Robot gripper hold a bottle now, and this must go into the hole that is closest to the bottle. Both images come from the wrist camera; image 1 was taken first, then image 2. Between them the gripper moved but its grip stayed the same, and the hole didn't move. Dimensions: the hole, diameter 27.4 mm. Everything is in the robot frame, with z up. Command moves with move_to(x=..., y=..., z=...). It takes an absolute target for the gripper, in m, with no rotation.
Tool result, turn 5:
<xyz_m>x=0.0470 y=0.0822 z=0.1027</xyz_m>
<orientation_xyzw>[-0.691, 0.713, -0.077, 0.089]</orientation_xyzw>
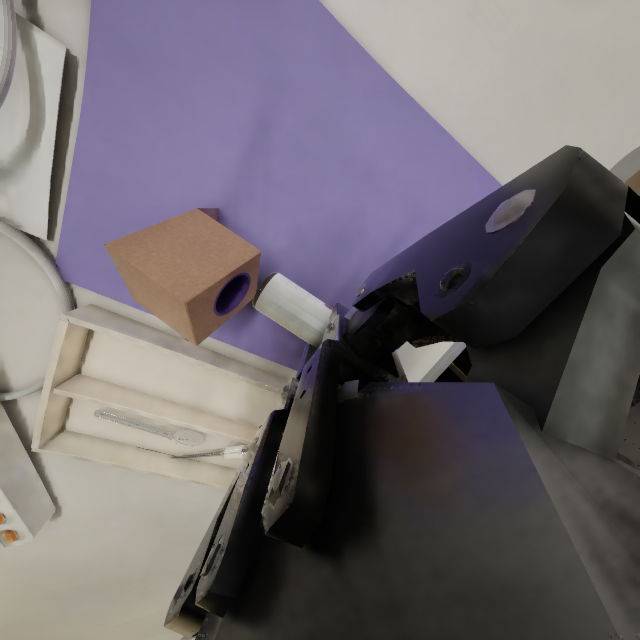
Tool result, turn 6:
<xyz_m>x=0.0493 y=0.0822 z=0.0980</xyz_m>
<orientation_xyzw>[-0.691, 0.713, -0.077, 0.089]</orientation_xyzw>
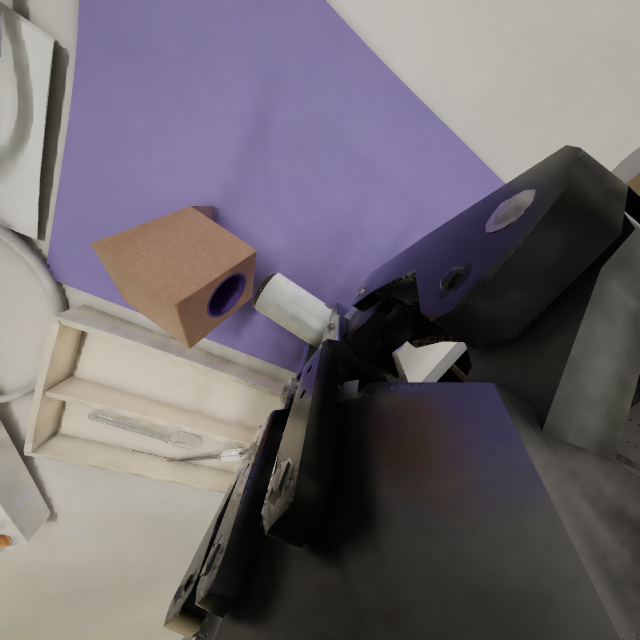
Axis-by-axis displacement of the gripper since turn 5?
x=0.0023 y=0.0000 z=-0.0047
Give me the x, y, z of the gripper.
x=0.0493 y=0.0822 z=0.0980
